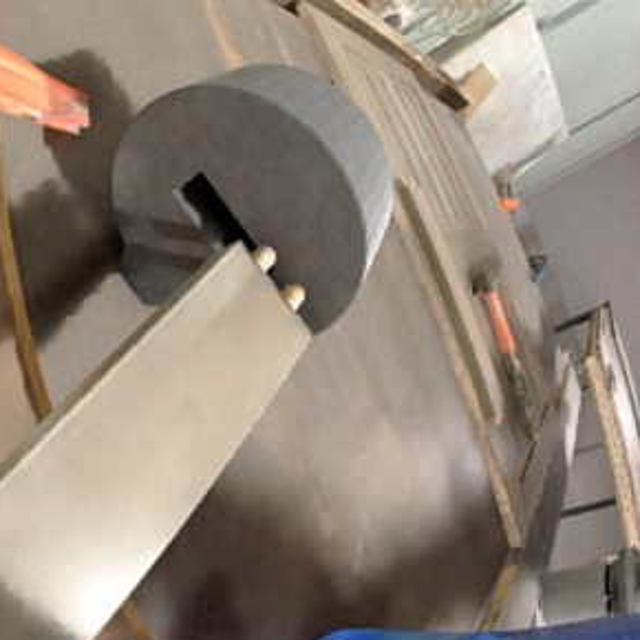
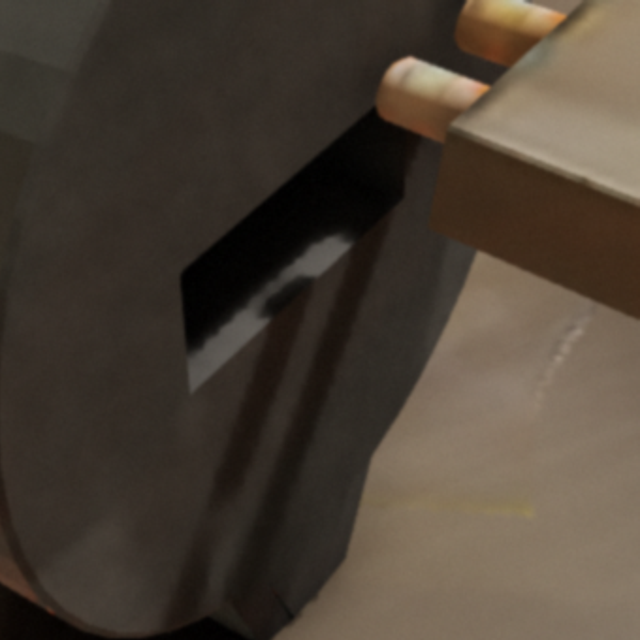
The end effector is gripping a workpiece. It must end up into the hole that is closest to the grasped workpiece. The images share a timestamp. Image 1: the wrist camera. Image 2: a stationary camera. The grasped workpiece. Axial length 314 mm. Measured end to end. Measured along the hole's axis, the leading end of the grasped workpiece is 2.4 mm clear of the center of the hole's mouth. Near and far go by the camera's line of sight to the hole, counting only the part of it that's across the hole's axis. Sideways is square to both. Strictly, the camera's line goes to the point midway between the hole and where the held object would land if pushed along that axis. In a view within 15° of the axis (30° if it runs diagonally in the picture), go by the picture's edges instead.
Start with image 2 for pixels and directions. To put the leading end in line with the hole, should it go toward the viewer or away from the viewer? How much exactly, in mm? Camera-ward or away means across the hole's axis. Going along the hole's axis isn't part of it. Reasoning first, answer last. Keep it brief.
Image 2: leading end at (429, 50), hole at (301, 232)
Image 1: leading end at (282, 272), hole at (222, 231)
Let g be the gap along the axis, d the offset away from image 2's camera, and s the offset downward in image 2
s ≈ -27.0 mm
In image 2 it looks 6.8 mm out along the axis: 0.89 g + 0.46 d + 0.03 s = 6.8
In image 1 it looks 28.0 mm across the axis (down is positive): 0.69 d - 0.72 s = 28.0
Solving: g = 2.1 mm, d = 12.4 mm
Final answer: 12.4 mm toward
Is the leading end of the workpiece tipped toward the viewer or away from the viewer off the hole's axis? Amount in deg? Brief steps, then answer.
Leading end at (429, 50)
20 mm back along its center line: (572, 103)
If it were straight, that would be at (574, 87)
The difference has a component of 4.9 px away from the viewer
At about 2.93 px/mm, that's 4.9 / 2.93 = 1.7 mm
Its rear end leans asin(1.7 / 20) = 5° that way, so its leading end points toward the viewer
Final answer: 5° toward
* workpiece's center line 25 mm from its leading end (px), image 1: (250, 311)
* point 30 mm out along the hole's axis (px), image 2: (515, 307)
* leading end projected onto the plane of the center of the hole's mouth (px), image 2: (413, 46)
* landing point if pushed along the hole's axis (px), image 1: (284, 269)
